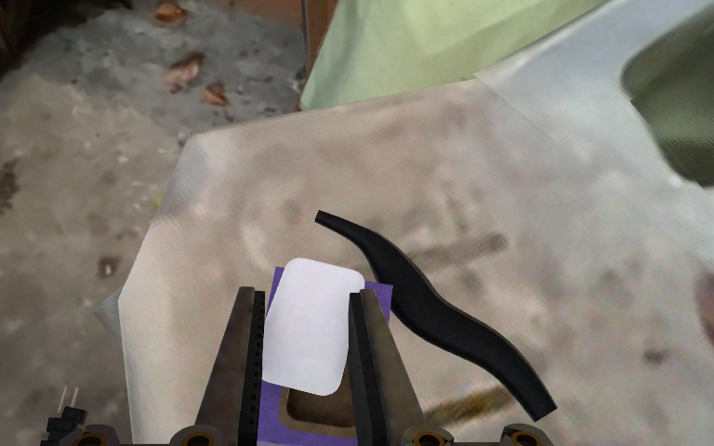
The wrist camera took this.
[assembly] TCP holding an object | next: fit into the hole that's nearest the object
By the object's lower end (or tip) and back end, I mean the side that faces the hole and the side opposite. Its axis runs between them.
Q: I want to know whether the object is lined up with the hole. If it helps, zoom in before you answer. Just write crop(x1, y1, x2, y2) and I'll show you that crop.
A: crop(160, 156, 450, 446)
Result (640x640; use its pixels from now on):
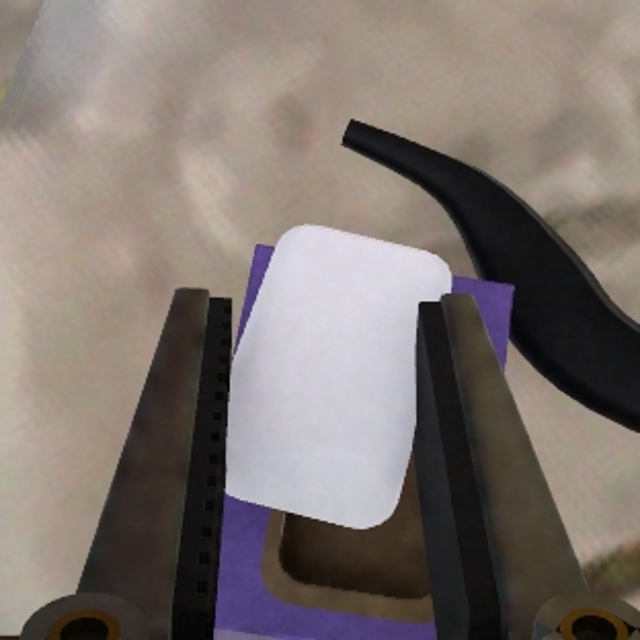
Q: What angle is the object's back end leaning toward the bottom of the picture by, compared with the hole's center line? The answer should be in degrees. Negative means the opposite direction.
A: -14.6
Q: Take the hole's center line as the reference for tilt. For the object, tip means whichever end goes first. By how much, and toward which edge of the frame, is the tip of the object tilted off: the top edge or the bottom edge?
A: 14.6° toward the bottom edge
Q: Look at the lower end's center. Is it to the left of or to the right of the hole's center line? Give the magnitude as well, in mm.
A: 8 mm left
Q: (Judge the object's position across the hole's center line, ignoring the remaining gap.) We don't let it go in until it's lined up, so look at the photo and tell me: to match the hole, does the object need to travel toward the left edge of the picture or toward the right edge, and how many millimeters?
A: Toward the right edge, 8 mm
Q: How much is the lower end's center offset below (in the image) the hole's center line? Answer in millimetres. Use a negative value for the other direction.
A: -1
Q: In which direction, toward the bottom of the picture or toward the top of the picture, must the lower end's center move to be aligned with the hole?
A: Down
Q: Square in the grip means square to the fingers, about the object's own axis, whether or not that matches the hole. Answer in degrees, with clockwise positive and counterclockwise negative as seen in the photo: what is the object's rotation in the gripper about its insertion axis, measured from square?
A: +15.1°
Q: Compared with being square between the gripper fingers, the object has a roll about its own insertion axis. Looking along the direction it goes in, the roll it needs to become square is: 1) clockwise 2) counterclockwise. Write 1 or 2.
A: 2
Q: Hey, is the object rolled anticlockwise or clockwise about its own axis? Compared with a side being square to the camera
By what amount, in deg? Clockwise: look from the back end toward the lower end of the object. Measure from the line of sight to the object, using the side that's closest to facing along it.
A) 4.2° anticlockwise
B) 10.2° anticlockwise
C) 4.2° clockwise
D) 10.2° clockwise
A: D
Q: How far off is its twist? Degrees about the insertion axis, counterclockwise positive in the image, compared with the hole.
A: -6.4
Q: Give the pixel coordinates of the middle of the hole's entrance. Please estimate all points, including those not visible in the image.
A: (375, 465)
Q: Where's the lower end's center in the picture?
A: (332, 399)
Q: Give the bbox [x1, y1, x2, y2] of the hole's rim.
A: [272, 336, 469, 604]
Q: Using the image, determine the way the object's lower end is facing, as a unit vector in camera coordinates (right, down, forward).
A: [-0.11, 0.66, 0.74]
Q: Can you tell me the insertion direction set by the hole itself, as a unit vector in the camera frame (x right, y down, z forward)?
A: [-0.10, 0.45, 0.89]
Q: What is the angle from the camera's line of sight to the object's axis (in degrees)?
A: 31.8
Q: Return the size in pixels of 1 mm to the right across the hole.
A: 6.1
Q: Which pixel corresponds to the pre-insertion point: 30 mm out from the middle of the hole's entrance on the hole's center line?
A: (388, 413)
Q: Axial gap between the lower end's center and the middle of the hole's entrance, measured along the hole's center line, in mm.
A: Unclear when looking along the axis: probably 16 to 41 mm. A side view would help.
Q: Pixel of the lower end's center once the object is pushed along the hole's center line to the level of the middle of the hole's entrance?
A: (324, 460)
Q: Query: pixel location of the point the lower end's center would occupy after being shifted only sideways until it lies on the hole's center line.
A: (390, 405)
